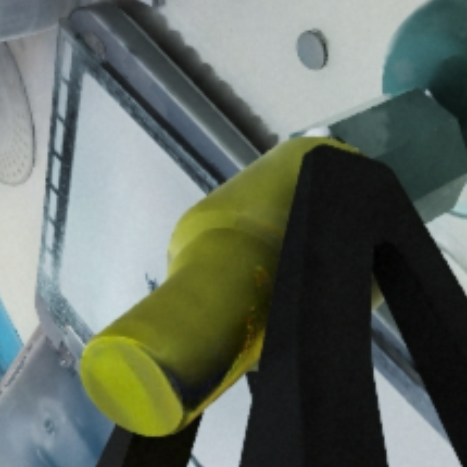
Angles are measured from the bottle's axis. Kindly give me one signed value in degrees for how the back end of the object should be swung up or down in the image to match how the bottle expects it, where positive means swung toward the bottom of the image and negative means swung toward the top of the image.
-8°

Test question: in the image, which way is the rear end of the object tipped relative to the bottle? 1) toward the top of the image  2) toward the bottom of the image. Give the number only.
2

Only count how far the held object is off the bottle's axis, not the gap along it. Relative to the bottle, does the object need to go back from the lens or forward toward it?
Back from the lens, 3 mm.

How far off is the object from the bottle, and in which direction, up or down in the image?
4 mm down

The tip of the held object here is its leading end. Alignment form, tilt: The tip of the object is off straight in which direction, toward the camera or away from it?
The tip is off straight by 11° away from the camera.

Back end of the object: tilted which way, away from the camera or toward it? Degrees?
Toward the camera, 11°

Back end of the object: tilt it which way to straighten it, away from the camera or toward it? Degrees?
Away from the camera, 11°
